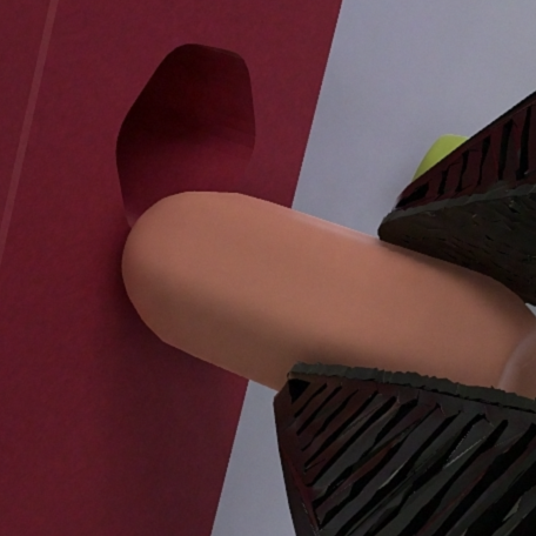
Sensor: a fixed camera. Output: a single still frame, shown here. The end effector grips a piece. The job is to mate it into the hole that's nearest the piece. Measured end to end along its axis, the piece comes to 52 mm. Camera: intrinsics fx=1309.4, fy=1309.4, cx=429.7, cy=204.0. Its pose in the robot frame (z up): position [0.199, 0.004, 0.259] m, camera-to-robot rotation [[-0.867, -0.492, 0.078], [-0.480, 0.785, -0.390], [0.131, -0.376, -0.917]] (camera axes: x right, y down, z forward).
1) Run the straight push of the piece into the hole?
No. Move the piece 13.9 mm up in the image. Then guide it straight in.
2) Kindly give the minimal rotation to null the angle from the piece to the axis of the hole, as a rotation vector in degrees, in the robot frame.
[0, -1, 0]
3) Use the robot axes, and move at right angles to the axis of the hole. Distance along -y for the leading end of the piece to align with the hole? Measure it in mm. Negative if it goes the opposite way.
12.9
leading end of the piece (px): [158, 250]
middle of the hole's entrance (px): [190, 143]
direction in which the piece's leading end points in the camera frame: [-0.83, -0.26, 0.49]
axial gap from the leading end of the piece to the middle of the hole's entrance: 1.2 mm
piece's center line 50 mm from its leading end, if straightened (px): [502, 386]
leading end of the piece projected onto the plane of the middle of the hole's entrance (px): [151, 247]
